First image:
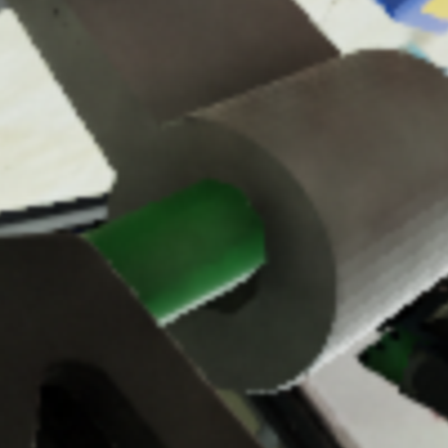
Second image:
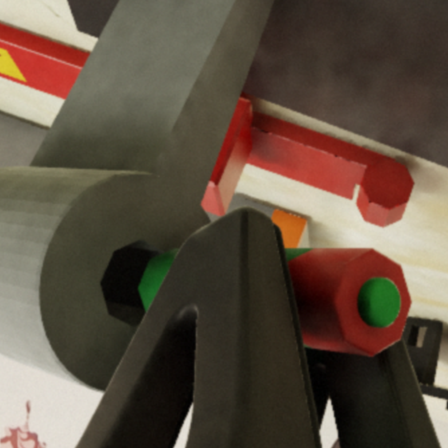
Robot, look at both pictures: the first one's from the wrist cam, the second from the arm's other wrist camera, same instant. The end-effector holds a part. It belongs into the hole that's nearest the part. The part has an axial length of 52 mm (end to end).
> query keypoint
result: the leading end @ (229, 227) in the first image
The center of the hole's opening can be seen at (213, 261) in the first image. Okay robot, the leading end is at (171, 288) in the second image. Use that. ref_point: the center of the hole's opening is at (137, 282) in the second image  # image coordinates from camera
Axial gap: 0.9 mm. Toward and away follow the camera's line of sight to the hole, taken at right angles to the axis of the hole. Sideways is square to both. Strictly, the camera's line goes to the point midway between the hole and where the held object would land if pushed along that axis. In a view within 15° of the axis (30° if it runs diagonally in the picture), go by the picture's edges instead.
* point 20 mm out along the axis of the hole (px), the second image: (216, 298)
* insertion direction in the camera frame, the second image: [-0.67, -0.01, 0.74]

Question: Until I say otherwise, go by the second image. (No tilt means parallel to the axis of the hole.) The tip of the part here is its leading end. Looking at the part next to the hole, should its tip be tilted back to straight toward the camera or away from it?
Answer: Its tip should be tilted back toward the camera.

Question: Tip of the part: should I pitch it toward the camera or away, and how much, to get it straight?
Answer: Toward, 8.0°
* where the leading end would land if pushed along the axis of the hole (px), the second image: (168, 287)

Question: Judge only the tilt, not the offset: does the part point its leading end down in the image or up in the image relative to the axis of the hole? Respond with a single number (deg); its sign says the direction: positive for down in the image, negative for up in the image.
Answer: 3.4

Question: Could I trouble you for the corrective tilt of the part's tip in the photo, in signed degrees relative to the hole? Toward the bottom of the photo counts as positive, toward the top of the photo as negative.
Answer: -3.4°
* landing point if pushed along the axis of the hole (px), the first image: (233, 225)
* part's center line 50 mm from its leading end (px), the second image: (374, 302)

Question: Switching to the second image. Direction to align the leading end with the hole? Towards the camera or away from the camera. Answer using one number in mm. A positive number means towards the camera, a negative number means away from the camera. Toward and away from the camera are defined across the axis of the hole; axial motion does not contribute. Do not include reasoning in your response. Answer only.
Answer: 6.3
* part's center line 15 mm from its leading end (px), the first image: (133, 274)
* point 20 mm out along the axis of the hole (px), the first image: (99, 319)
